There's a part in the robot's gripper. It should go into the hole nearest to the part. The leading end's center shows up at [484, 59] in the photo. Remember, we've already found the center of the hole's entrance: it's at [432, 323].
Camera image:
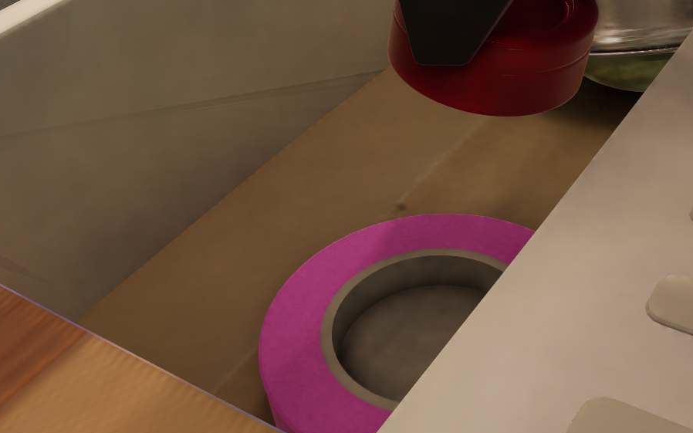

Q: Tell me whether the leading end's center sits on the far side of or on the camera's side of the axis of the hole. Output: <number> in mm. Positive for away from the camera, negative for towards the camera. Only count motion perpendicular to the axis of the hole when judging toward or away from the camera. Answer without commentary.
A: 39
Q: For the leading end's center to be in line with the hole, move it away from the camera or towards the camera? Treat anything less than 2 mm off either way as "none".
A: Towards
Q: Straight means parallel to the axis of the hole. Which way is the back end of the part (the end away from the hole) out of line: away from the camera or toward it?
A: Toward it
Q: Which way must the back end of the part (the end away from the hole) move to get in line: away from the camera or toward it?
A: Away from the camera
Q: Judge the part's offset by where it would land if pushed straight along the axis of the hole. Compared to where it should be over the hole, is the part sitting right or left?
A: right
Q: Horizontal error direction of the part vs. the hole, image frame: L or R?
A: R
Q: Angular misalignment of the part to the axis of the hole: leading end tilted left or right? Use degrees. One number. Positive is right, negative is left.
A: -13
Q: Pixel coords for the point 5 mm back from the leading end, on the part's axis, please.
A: [488, 40]
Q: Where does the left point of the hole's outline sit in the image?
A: [332, 329]
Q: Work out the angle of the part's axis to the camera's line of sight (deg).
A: 59°
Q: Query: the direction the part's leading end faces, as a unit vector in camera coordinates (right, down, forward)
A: [-0.09, 0.73, 0.67]
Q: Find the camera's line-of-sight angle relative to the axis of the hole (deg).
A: 44°
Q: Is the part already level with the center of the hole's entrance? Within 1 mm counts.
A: No
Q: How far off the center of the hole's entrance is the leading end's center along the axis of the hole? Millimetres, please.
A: 44 mm
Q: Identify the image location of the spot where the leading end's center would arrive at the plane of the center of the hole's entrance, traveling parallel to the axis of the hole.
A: [490, 209]
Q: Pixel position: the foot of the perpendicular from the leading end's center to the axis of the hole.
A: [415, 165]
